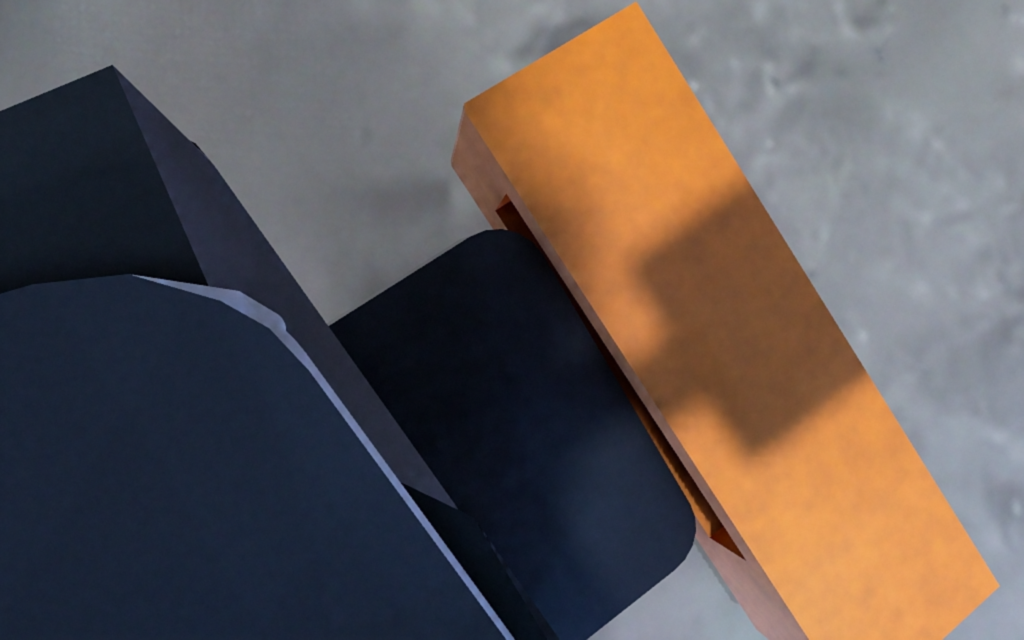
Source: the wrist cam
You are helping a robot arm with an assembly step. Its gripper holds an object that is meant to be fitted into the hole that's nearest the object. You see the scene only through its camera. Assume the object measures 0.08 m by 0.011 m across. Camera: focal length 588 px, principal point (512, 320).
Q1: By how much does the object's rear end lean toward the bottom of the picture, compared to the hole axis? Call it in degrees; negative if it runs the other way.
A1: -1

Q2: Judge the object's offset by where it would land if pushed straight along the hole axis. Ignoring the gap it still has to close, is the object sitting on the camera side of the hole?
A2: No

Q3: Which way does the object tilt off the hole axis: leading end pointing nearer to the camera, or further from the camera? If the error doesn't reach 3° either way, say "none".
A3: none

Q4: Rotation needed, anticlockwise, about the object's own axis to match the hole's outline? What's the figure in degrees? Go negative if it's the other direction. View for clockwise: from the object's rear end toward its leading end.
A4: 9

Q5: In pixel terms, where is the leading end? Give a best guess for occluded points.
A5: (609, 381)

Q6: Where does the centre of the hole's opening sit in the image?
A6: (616, 379)

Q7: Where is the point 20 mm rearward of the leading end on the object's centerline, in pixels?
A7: (529, 437)

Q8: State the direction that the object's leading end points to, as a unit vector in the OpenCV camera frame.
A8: [0.82, -0.55, 0.16]

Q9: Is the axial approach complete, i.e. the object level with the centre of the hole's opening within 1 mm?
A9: Yes

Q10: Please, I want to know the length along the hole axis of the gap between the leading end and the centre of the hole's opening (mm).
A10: 0.4

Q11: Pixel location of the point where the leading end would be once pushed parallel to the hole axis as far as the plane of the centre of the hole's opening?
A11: (610, 380)

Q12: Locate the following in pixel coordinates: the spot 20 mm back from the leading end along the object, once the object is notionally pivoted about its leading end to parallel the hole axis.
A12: (530, 438)

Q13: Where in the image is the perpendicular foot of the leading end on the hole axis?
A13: (614, 380)

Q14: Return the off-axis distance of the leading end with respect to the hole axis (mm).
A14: 3.8
